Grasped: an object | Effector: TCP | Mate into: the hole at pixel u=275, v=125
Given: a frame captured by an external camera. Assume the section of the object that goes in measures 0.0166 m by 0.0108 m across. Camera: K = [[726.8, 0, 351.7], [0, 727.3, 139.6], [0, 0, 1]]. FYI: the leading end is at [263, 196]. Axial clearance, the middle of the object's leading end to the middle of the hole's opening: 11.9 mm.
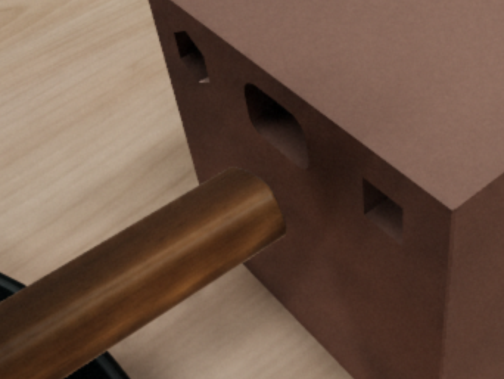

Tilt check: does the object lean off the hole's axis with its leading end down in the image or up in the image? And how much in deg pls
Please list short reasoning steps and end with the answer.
Leading end at [263, 196]
30 mm back along its center line: [106, 294]
If it were straight, that would be at [107, 295]
The difference has a component of 1.2 px up in the image
At about 6.46 px/mm, that's 1.2 / 6.46 = 0.2 mm
Its rear end leans asin(0.2 / 30) = 0° that way
Answer: 0 deg

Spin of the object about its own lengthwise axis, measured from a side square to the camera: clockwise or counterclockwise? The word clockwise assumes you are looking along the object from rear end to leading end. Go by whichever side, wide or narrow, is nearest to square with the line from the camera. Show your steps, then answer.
Across its leading end, its midline runs from [254, 171] to [272, 220]
Square to the camera, that would run from [247, 170] to [279, 222]
So it's rolled about 33° clockwise
Answer: Clockwise

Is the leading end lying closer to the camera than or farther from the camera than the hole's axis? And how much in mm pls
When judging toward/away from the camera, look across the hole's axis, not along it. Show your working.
Leading end at [263, 196], hole at [275, 125]
Gap along the axis ≈ 11.9 mm
Pushed straight in, it lands at [316, 162]
Its miss has a component of 15.3 px closer to the camera
Scale that way ≈ 2.13 px/mm
Offset = 15.3 / 2.13 = 7.2 mm
Answer: Closer, 7.2 mm

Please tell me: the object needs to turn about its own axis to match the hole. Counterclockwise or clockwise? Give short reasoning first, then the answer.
Across its leading end, its midline runs from [254, 171] to [272, 220]
Matched to the hole, that would run from [259, 175] to [267, 216]
So it's rolled about 18° counterclockwise
Answer: Clockwise
